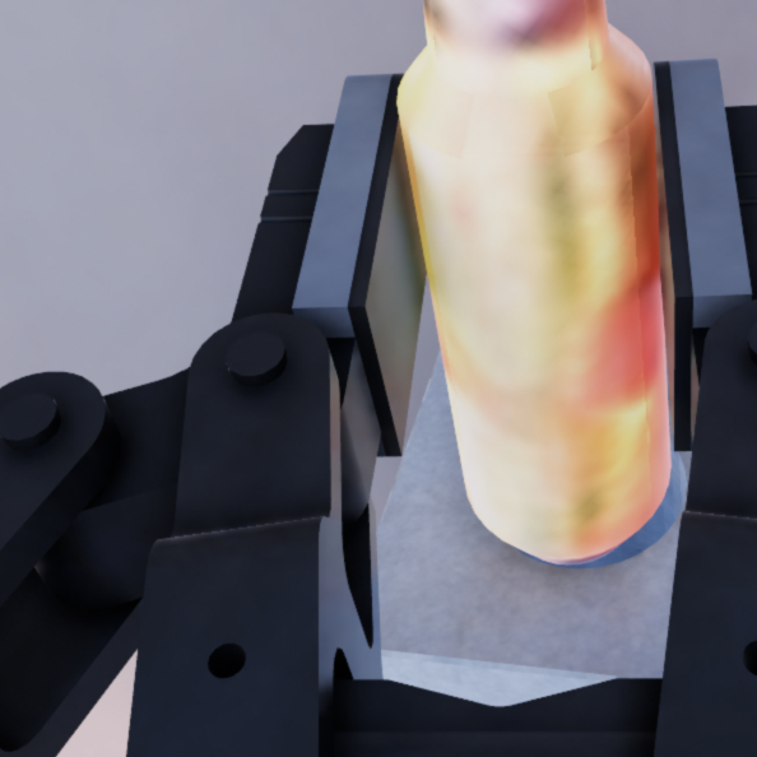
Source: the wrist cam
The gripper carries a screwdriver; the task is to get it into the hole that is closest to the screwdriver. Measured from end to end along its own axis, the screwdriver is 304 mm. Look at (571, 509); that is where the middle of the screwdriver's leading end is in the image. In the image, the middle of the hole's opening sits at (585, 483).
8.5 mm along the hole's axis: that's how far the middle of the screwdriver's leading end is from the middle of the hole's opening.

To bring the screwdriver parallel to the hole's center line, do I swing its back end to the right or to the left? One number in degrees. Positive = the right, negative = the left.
-1.4
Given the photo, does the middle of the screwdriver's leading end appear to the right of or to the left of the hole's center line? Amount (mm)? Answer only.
2 mm left
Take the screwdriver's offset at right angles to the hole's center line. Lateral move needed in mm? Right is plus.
2 mm
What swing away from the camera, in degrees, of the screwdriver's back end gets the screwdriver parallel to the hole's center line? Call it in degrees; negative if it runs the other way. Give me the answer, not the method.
+2.9
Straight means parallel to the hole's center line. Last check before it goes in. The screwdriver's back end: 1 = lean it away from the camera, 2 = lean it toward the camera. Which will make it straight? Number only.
1
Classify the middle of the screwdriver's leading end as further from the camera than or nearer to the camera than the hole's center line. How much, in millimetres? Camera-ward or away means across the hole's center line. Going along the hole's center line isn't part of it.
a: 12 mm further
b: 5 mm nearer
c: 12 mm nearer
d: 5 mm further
c
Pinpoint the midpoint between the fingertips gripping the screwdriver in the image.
(536, 170)
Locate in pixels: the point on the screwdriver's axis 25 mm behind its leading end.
(559, 390)
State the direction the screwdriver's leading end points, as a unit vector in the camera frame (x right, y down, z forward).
[0.10, 0.73, 0.68]
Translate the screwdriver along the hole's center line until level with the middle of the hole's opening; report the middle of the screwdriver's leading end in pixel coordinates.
(577, 547)
